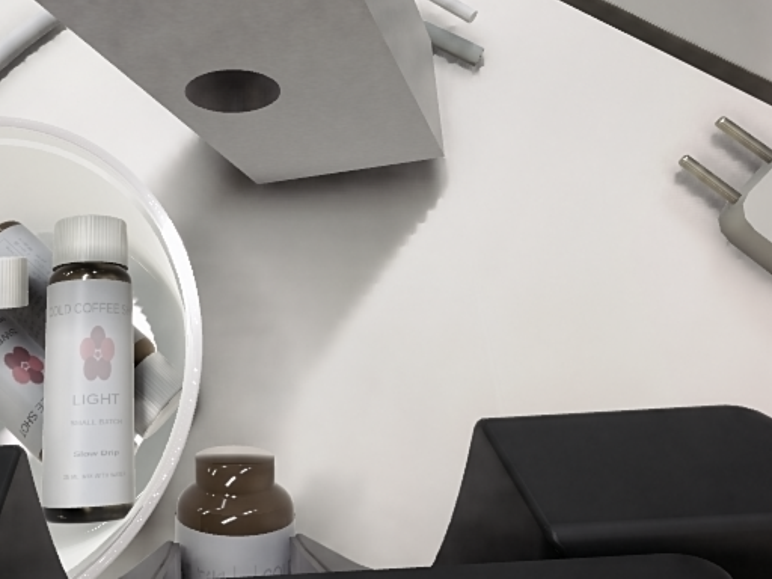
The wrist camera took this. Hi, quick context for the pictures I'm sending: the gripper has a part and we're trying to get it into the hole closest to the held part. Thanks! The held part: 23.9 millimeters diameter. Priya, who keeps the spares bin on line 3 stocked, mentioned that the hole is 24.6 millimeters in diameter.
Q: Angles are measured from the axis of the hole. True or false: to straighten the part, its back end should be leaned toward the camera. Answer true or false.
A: true
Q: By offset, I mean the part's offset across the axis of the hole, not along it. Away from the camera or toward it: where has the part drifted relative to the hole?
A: Toward it
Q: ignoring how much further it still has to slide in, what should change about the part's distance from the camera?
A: make it farther
